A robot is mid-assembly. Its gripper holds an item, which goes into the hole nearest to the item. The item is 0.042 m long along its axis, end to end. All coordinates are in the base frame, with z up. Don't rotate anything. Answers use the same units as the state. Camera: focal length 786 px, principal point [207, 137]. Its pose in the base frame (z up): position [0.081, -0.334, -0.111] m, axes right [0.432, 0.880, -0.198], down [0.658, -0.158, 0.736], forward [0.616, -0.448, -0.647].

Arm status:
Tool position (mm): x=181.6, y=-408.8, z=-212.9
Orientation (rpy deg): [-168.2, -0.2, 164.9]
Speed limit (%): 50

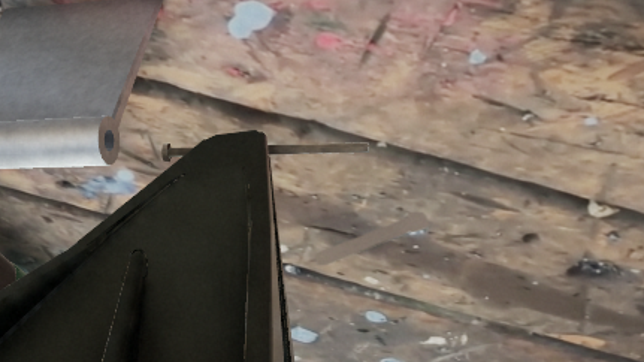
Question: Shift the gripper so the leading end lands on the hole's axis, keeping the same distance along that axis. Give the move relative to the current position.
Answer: x=0.1, y=0.0, z=-4.2
